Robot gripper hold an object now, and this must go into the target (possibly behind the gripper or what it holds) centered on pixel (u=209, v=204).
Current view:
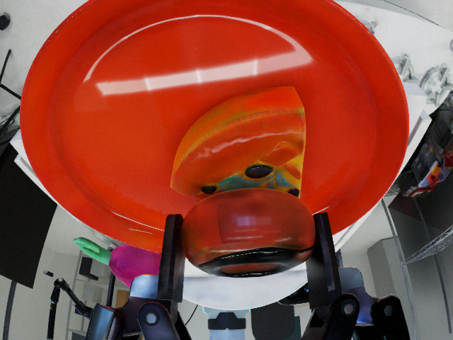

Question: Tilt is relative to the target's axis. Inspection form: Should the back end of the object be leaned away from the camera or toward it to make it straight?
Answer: The back end should be leaned 2° toward the camera.

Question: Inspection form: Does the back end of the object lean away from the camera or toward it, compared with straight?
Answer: The back end leans 2° away from the camera.

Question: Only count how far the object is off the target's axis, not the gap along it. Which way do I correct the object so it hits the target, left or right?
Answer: left

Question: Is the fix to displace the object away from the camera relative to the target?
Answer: No

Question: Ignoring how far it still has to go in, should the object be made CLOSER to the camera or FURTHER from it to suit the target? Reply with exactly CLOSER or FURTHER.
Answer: CLOSER

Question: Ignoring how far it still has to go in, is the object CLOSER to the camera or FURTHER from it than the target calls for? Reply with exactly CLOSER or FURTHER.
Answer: FURTHER
